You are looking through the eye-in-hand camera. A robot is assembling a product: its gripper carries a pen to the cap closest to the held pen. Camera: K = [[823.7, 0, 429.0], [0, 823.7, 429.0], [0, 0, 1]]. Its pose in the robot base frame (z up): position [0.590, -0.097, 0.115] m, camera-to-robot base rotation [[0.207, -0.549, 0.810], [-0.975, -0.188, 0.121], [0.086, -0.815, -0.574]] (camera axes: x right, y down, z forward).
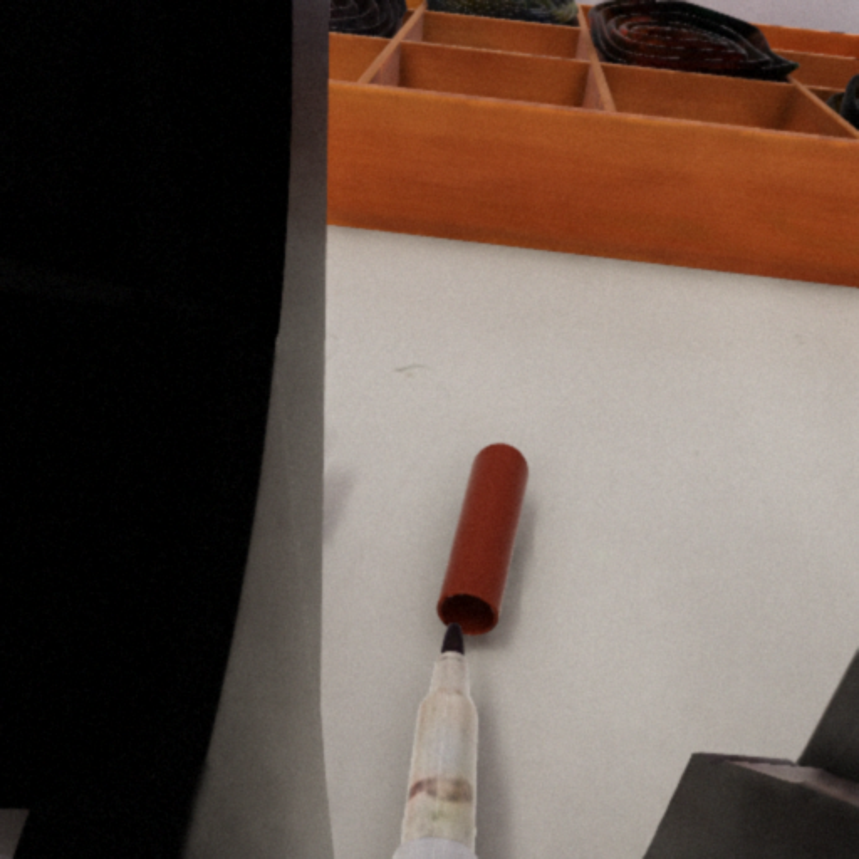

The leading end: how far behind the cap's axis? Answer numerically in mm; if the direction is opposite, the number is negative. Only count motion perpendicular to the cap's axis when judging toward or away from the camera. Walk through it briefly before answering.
Leading end at (454, 624), cap at (467, 614)
Gap along the axis ≈ 12.4 mm
Pushed straight in, it lands at (468, 567)
Its miss has a component of 46.5 px toward the viewer
Scale that way ≈ 4.09 px/mm
Offset = 46.5 / 4.09 = 11.4 mm
So: -11.4
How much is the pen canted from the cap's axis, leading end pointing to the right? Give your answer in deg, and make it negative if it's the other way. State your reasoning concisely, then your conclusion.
Leading end at (454, 624)
30 mm back along its center line: (440, 808)
If it were straight, that would be at (409, 810)
The difference has a component of 29.4 px to the right
At about 8.23 px/mm, that's 29.4 / 8.23 = 3.6 mm
Its rear end leans asin(3.6 / 30) = 7° that way, so its leading end points to the left
So: -7
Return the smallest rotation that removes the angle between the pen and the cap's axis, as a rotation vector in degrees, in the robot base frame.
[0, -3, -7]
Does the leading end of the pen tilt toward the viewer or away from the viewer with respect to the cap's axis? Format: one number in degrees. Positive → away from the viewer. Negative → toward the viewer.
4
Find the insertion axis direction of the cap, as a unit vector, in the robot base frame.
[1.00, 0.00, 0.03]
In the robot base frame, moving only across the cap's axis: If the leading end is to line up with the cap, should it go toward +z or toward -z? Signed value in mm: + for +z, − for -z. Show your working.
Move to the right ≈ 1.6 mm, along [0.00, -1.00, -0.05]
Move away from the viewer ≈ 11.3 mm, along [0.03, 0.05, -1.00]
z: 1.6 × -0.05 + 11.3 × -1.0 = -11.4 mm
So: -11.4
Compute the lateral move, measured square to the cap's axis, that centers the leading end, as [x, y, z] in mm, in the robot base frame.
[0.3, -1.0, -11.4]
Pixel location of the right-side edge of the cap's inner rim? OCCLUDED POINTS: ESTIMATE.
(493, 621)
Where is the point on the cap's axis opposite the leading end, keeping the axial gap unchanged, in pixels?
(453, 672)
